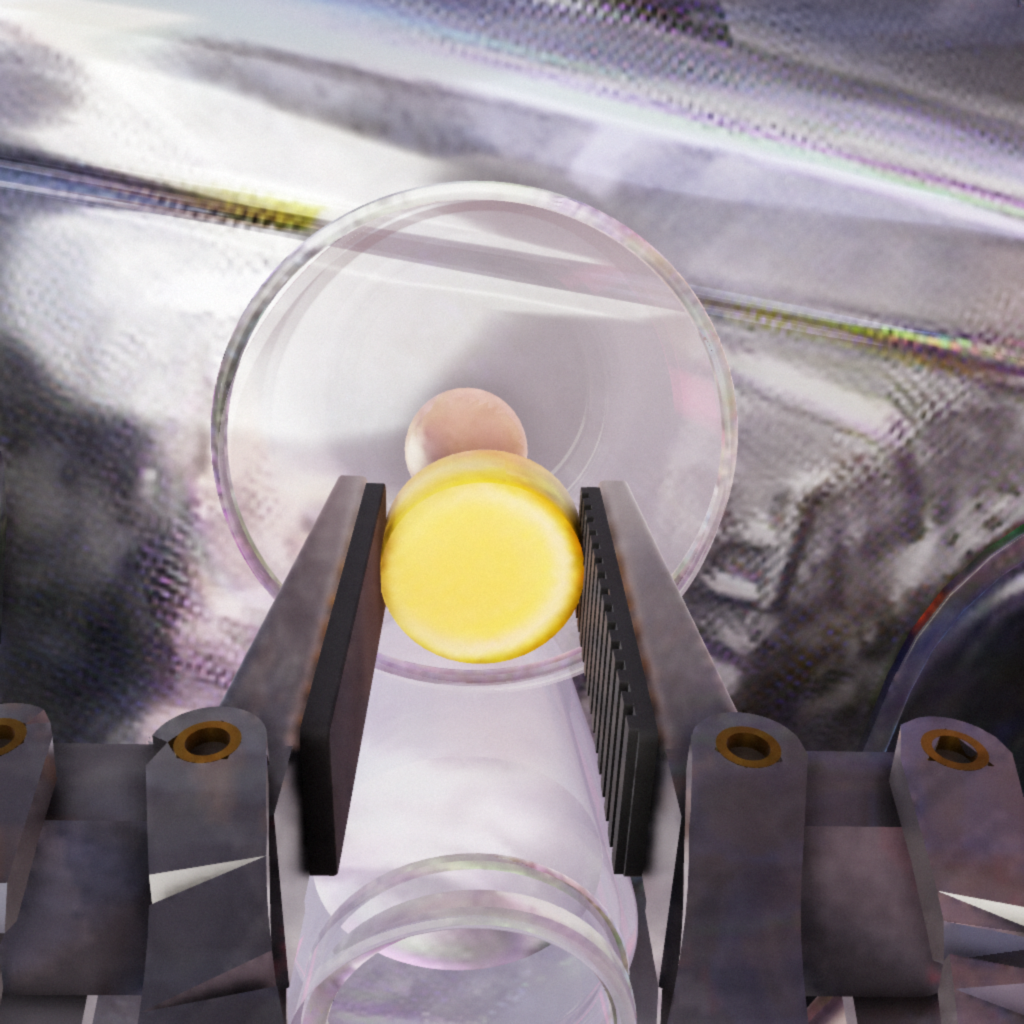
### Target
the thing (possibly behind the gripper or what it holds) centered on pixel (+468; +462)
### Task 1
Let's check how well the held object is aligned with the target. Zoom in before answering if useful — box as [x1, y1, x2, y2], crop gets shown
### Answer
[270, 380, 620, 730]
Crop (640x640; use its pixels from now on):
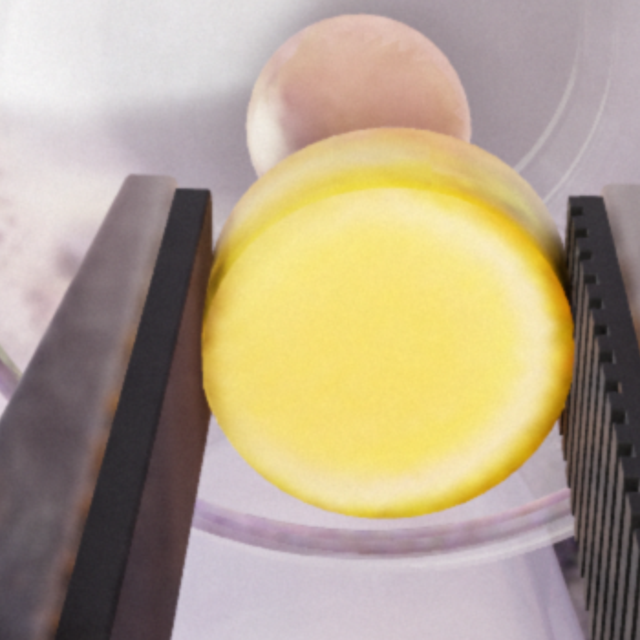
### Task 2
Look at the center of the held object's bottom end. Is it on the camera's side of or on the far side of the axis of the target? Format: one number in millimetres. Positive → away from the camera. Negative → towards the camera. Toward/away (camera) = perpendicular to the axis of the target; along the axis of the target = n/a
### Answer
2
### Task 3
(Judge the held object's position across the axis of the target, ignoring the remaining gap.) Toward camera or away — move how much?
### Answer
2 mm toward the camera.
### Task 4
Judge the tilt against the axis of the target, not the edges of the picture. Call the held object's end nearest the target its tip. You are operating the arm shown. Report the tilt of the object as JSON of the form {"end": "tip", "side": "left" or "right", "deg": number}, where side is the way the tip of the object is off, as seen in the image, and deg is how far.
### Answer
{"end": "tip", "side": "right", "deg": 3}
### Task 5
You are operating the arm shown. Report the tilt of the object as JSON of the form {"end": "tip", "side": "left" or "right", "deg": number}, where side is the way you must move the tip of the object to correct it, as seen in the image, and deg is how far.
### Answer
{"end": "tip", "side": "left", "deg": 3}
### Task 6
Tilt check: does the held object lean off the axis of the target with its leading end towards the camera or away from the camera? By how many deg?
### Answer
1° towards
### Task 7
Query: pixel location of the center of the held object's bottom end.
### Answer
(389, 288)
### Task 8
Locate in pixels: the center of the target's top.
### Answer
(363, 150)
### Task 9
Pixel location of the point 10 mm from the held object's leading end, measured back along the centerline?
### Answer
(386, 335)
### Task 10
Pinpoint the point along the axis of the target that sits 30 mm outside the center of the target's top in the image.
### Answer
(370, 257)
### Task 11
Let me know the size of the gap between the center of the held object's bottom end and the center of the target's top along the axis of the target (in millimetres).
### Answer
32
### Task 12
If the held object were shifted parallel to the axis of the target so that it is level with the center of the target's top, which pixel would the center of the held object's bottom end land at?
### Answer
(378, 171)
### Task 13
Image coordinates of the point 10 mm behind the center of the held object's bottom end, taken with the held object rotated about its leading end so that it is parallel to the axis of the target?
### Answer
(393, 334)
